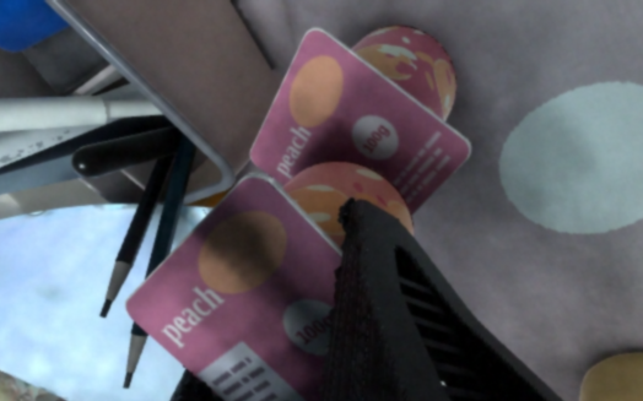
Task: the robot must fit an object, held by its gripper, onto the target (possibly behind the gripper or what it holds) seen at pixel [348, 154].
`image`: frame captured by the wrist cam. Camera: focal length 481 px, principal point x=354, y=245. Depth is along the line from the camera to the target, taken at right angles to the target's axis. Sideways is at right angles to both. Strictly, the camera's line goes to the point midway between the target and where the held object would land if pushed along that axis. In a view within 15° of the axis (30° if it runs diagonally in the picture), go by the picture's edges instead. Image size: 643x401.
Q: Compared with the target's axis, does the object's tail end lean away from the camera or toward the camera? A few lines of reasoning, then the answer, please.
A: Leading end at x=347, y=223
50 mm back along its center line: x=294, y=305
If it were straight, that would be at x=281, y=329
The difference has a component of 23.2 px toward the camera
At about 1.98 px/mm, that's 23.2 / 1.98 = 11.7 mm
Its tail end leans asin(11.7 / 50) = 14° that way, so its leading end points away from the camera
Final answer: Toward
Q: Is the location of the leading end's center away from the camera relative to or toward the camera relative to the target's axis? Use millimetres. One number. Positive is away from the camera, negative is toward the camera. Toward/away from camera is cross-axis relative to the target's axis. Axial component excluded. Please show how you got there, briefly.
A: Leading end at x=347, y=223, target at x=348, y=154
Gap along the axis ≈ 12.3 mm
Pushed straight on, it lands at x=359, y=204
Its miss has a component of 34.4 px away from the camera
Scale that way ≈ 2.15 px/mm
Offset = 34.4 / 2.15 = 16.0 mm
Final answer: +16.0
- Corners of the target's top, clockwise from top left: x=311, y=19, x=478, y=150, x=375, y=253, x=244, y=158
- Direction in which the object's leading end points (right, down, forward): [0.27, -0.47, 0.84]
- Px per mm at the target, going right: 2.9
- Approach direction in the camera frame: [0.36, -0.63, 0.69]
